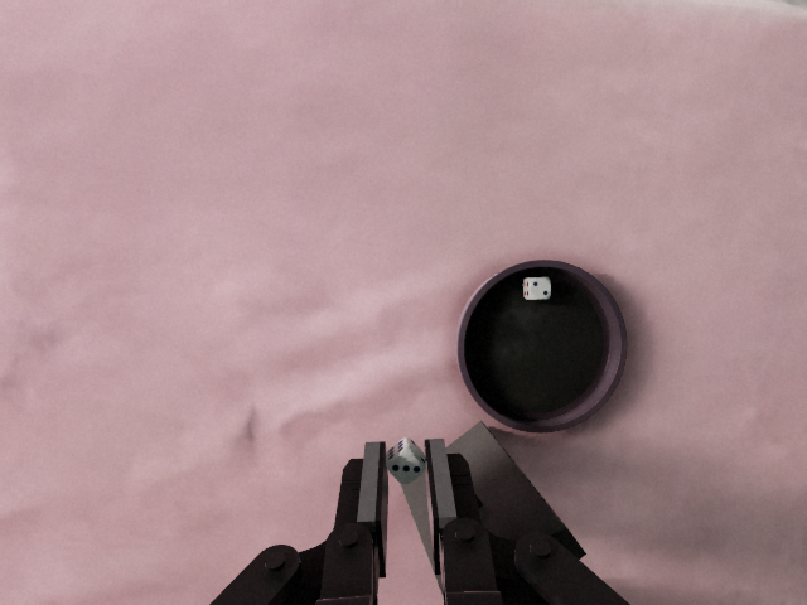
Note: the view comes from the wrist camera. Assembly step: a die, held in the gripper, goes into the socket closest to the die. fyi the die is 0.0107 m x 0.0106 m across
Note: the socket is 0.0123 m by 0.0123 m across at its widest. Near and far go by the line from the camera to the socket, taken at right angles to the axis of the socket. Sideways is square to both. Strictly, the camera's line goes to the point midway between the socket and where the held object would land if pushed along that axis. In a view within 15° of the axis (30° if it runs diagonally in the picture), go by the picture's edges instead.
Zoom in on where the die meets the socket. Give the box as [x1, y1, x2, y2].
[360, 390, 540, 570]
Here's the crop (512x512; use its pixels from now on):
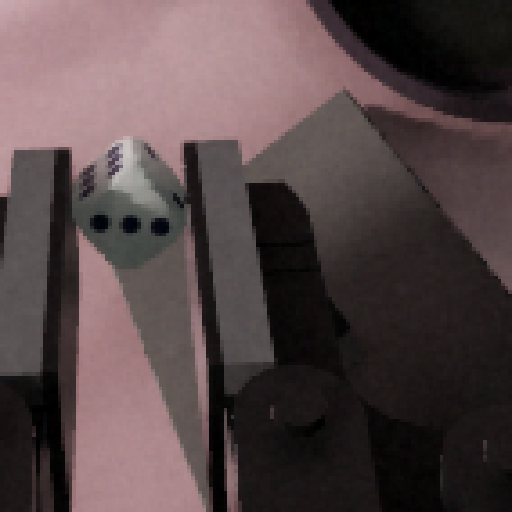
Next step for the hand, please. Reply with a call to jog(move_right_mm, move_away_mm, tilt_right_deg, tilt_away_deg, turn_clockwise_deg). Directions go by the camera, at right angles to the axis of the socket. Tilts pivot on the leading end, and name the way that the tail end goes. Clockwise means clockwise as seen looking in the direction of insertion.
jog(4.7, 1.0, 1, -11, -7)
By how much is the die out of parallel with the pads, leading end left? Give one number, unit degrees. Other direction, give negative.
-37
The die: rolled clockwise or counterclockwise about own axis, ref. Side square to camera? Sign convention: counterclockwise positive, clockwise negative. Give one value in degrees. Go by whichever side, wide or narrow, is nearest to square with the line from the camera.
-18
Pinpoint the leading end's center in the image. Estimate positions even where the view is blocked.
[157, 233]
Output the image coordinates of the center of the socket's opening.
[310, 353]
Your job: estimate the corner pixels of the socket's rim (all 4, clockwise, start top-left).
[257, 352], [330, 295], [366, 354], [288, 415]
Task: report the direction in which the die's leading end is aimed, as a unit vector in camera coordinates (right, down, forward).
[0.63, 0.76, 0.15]
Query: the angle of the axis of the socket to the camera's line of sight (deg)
48°
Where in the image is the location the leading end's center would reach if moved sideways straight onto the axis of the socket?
[183, 203]
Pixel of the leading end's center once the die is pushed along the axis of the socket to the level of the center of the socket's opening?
[286, 383]
